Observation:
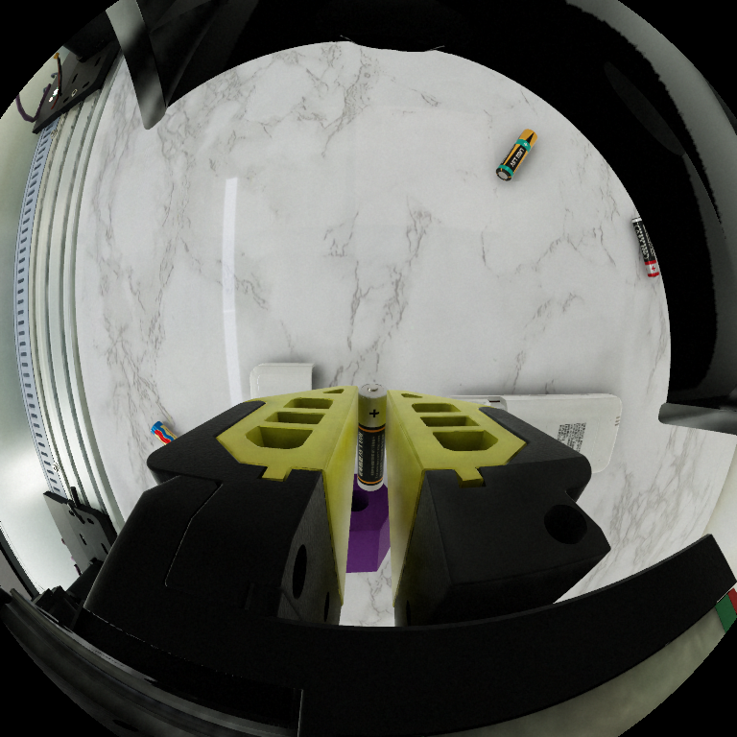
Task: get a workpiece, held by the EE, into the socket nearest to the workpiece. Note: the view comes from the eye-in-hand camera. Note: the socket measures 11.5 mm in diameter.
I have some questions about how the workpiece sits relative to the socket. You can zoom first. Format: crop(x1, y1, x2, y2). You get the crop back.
crop(320, 400, 450, 530)
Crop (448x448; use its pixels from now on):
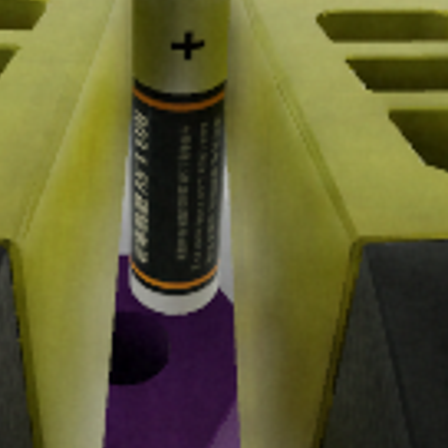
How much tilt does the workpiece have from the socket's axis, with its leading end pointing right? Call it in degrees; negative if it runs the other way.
-1
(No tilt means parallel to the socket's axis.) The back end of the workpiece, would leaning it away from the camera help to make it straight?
No
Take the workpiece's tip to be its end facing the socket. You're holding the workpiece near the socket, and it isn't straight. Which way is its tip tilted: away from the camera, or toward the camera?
toward
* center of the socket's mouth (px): (124, 347)
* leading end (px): (174, 285)
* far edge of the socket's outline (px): (124, 310)
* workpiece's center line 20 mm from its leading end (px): (177, 157)
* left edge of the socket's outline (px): (78, 347)
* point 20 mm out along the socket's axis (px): (120, 247)
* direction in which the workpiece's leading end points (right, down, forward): [-0.02, 0.90, 0.44]
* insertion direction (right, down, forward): [0.00, 0.85, 0.52]
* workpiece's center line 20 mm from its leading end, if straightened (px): (175, 168)
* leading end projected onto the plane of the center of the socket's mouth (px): (173, 342)
